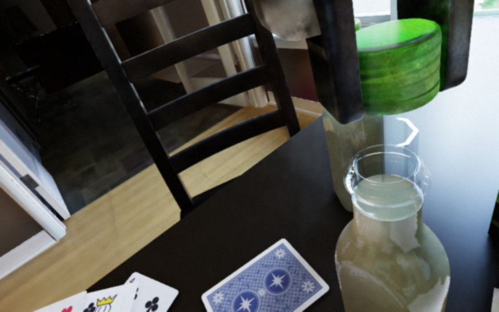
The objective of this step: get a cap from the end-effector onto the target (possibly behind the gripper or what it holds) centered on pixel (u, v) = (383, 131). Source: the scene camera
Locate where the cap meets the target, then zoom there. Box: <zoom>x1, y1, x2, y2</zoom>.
<zoom>300, 0, 480, 180</zoom>
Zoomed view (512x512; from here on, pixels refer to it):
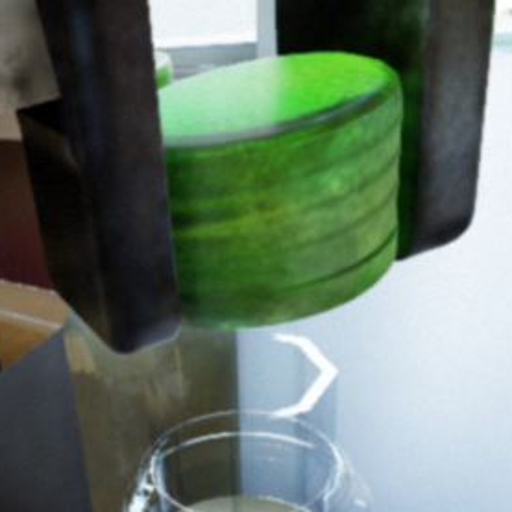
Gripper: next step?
Move the cap 1.8 mm left and 1.1 mm to the far side. Then guide it straight on.
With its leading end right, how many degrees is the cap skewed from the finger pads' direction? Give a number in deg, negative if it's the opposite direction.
0
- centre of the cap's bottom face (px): (250, 266)
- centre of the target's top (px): (236, 375)
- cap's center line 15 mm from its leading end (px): (243, 125)
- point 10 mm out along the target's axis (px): (233, 300)
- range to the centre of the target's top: 10.7 cm
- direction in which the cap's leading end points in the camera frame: [0.30, 0.78, 0.54]
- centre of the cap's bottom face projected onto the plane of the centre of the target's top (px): (253, 379)
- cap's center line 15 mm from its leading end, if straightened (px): (247, 125)
